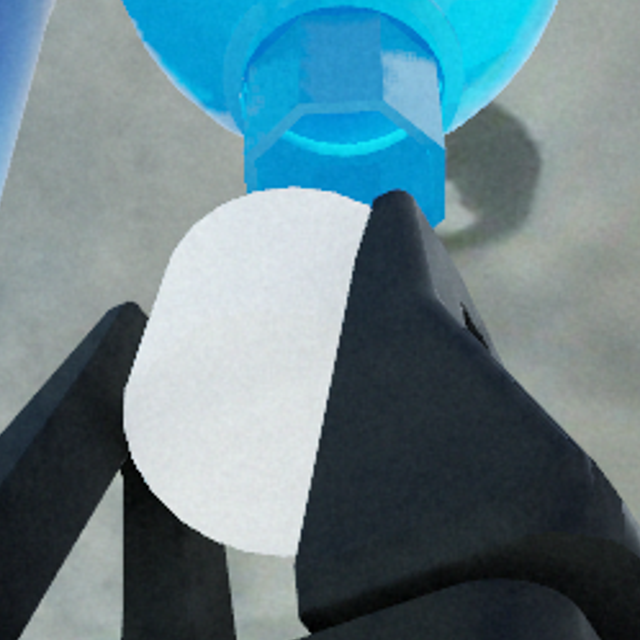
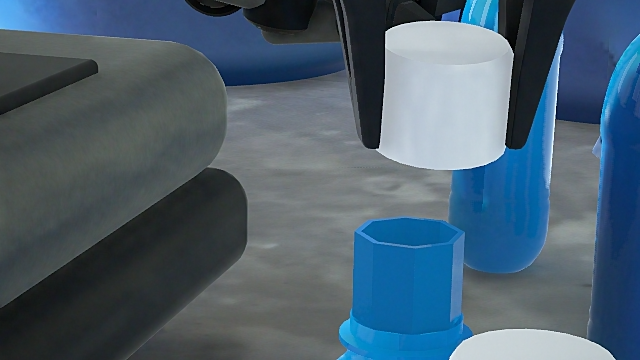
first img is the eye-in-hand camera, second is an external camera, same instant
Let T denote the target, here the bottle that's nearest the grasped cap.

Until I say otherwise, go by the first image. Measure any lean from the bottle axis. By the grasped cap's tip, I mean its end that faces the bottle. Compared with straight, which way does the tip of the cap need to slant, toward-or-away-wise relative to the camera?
Toward the camera

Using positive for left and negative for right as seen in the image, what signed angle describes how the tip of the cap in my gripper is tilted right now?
-5°

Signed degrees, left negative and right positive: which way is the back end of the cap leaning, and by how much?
-5°

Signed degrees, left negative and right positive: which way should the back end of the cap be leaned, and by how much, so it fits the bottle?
+5°

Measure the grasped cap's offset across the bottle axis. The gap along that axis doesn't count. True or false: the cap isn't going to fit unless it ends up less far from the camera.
True

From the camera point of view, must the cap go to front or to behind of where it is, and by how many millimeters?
To front, 2 mm

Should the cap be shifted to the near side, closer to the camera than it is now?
Yes

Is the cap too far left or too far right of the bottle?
left
